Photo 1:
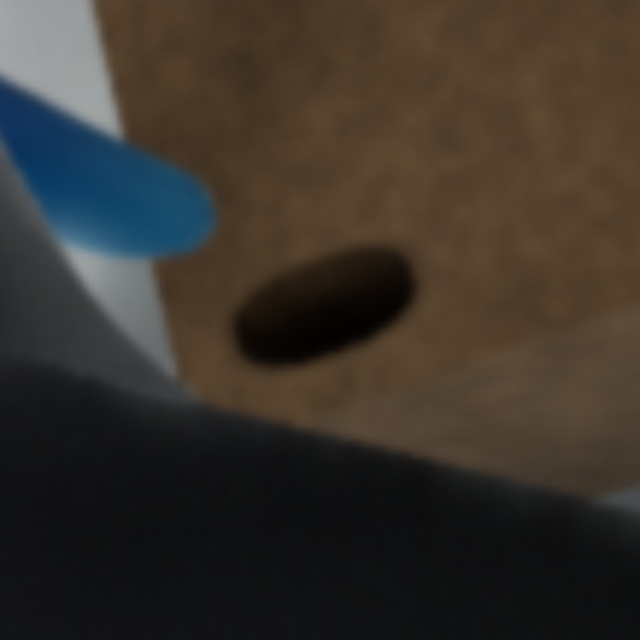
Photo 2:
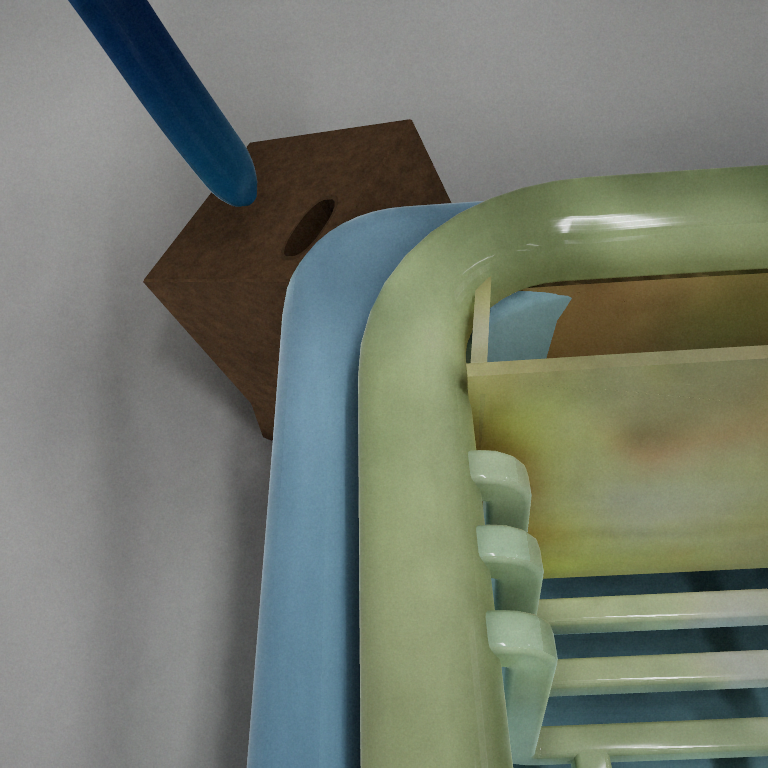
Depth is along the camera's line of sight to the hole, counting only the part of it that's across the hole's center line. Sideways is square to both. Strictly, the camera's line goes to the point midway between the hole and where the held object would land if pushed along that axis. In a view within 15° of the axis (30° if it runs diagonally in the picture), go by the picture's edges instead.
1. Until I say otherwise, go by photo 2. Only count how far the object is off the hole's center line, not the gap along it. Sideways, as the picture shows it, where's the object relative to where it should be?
Too far left

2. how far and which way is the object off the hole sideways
6 mm left
